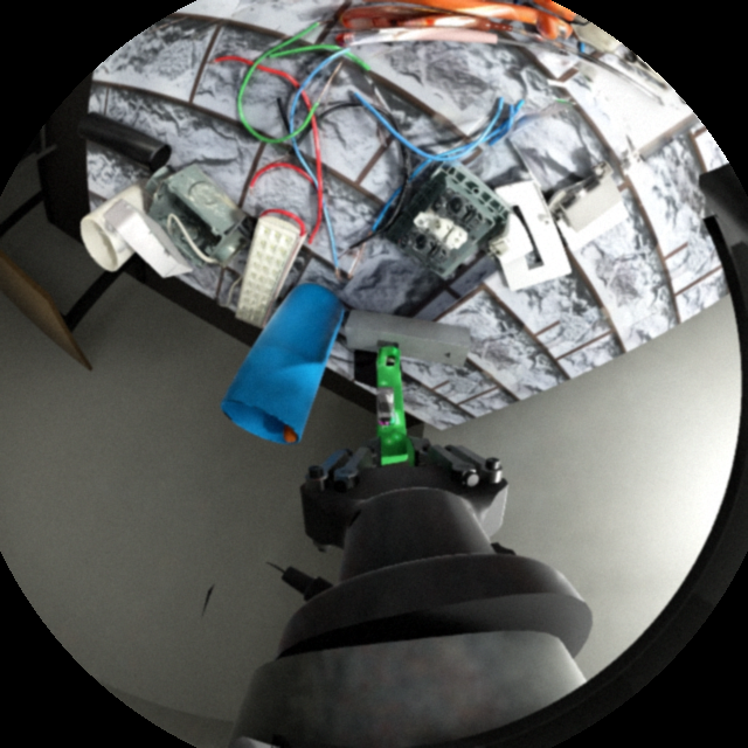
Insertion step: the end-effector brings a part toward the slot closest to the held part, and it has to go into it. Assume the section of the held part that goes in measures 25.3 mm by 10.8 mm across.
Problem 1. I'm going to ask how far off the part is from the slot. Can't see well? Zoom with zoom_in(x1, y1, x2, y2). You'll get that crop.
zoom_in(330, 310, 450, 430)
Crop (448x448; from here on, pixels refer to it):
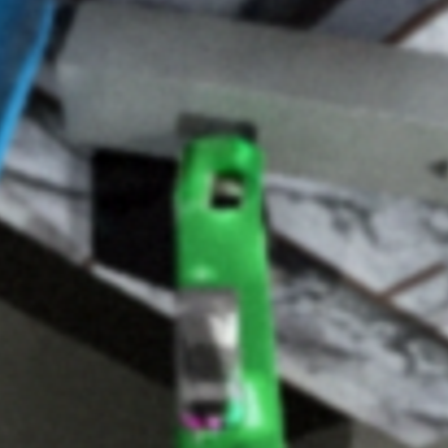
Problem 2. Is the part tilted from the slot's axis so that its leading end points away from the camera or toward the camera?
away
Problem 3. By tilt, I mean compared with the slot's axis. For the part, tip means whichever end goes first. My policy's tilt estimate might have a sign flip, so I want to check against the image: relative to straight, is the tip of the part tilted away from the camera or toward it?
The tip is tilted away from the camera.
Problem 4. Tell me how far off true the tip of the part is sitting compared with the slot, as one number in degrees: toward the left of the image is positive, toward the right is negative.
8°
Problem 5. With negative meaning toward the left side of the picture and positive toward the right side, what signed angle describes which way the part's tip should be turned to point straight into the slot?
+8°
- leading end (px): (220, 148)
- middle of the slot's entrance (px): (214, 129)
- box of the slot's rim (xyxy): [172, 110, 257, 149]
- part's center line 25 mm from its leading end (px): (220, 197)
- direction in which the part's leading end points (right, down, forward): [0.03, -0.64, 0.77]
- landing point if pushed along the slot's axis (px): (222, 137)
